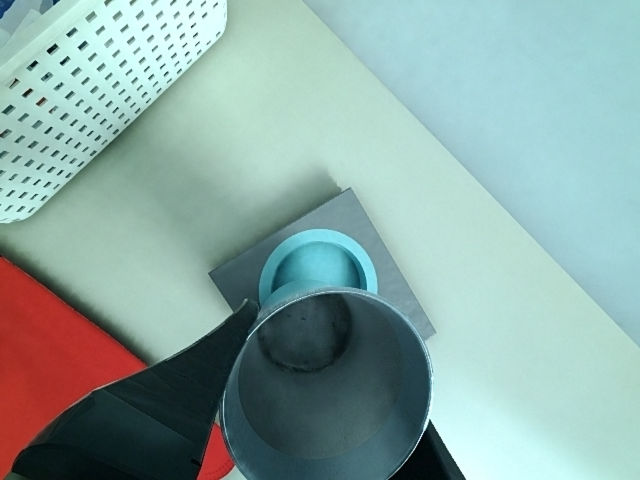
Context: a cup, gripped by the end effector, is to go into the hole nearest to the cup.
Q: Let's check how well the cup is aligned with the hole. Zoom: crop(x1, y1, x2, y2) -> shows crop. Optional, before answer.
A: crop(170, 200, 450, 480)
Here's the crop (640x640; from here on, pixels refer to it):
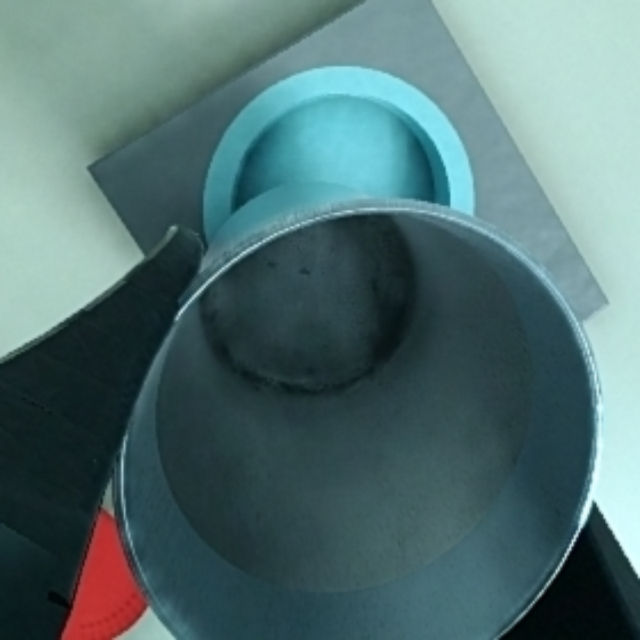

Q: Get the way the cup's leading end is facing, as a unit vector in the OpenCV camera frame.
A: [-0.18, -0.02, 0.98]

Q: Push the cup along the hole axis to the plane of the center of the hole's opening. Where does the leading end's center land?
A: [303, 278]

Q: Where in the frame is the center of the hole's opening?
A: [344, 204]

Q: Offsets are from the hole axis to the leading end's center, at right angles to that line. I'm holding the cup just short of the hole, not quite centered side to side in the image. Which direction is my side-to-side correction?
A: Rightward.

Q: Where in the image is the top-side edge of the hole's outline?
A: [344, 92]

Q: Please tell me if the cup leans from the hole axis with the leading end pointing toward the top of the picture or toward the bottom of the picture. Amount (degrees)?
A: up, 3 deg

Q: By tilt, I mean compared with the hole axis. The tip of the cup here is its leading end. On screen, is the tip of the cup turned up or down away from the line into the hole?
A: up

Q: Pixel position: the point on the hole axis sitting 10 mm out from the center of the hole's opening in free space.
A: [352, 209]

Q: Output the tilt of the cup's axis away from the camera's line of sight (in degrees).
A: 20 deg

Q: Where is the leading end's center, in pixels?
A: [309, 288]

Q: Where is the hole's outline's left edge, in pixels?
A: [230, 207]

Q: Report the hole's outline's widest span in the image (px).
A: 227 px

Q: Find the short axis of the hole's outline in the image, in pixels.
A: 217 px

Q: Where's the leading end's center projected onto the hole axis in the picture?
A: [352, 209]

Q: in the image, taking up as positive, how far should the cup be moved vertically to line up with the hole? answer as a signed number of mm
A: +21 mm
